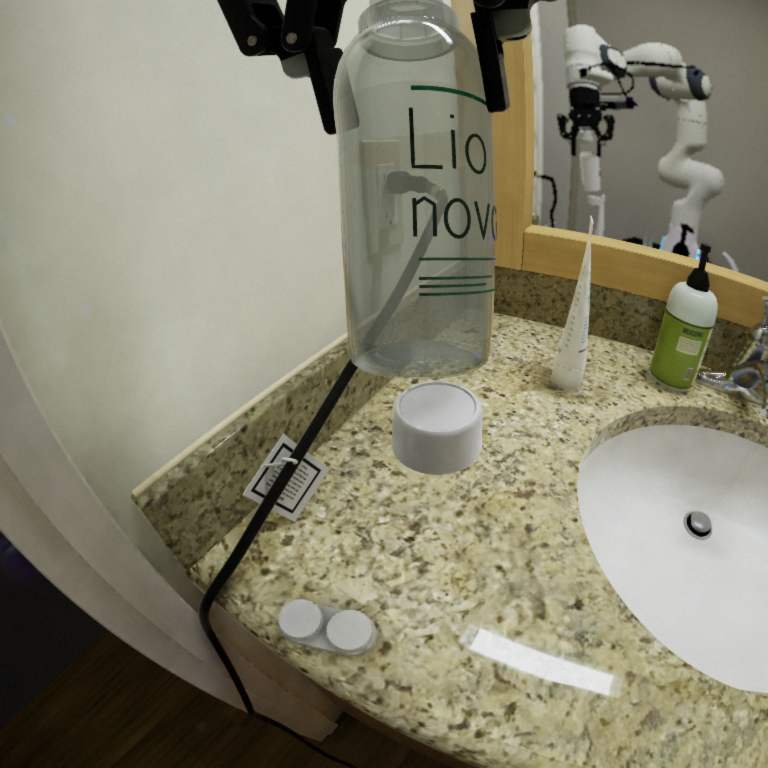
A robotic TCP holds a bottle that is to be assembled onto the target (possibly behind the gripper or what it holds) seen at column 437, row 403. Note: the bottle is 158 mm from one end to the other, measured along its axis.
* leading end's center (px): [419, 359]
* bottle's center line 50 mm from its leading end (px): [417, 231]
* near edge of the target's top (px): [438, 433]
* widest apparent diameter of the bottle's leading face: 137 px
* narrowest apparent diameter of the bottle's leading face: 38 px
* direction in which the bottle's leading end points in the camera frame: [0.03, 0.94, 0.33]
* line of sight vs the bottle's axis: 74.3 deg
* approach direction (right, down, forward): [0.06, 0.83, 0.56]
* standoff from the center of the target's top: 9.4 mm
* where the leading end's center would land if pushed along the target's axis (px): [419, 378]
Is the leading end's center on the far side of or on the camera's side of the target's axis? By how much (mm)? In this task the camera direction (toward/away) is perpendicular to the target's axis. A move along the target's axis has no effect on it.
far side, 17.2 mm
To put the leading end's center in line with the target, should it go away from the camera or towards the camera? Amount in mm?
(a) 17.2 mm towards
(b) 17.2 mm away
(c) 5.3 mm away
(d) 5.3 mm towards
a
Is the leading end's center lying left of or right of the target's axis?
left
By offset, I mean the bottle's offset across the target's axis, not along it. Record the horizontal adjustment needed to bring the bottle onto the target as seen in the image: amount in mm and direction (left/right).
7.0 mm right
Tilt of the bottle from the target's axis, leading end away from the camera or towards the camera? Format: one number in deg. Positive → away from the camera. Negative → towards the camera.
-14.7
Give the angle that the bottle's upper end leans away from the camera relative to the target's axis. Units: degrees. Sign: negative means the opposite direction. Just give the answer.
14.7
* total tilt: 14.7 deg
